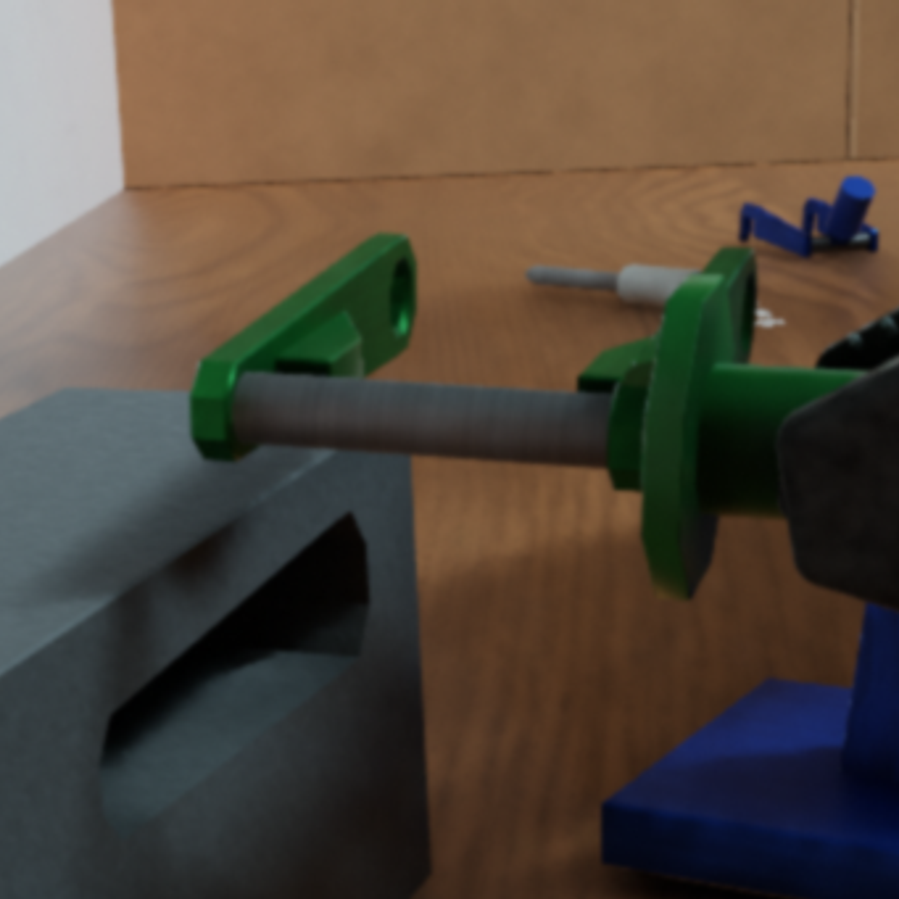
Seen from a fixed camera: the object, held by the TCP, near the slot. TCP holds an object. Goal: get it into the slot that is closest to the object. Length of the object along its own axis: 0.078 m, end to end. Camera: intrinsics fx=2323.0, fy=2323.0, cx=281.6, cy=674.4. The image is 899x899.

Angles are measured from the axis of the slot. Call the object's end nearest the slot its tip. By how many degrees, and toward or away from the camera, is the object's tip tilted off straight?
5 degrees, toward the camera.
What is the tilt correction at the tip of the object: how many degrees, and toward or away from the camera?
5° away from the camera
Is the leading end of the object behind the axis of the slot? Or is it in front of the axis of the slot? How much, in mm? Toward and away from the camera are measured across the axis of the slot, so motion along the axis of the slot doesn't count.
in front, 1 mm
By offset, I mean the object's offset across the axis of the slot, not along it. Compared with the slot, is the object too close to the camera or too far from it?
Too close
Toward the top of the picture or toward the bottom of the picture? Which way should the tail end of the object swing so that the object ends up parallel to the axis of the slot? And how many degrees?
up, 1°
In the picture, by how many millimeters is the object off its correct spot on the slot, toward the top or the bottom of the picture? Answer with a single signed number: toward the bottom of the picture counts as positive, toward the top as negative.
-36 mm
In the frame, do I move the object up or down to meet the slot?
down
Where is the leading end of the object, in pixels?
[298, 343]
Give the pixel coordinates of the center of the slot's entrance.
[250, 669]
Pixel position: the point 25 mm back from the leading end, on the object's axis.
[521, 355]
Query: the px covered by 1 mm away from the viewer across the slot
3.7
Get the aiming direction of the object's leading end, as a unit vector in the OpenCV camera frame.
[-0.95, -0.10, 0.31]
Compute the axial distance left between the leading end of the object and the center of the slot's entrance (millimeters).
4 mm
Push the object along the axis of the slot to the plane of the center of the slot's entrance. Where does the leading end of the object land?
[263, 342]
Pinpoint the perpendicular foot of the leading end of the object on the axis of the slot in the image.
[285, 672]
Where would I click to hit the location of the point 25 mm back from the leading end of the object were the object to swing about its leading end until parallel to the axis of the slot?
[516, 348]
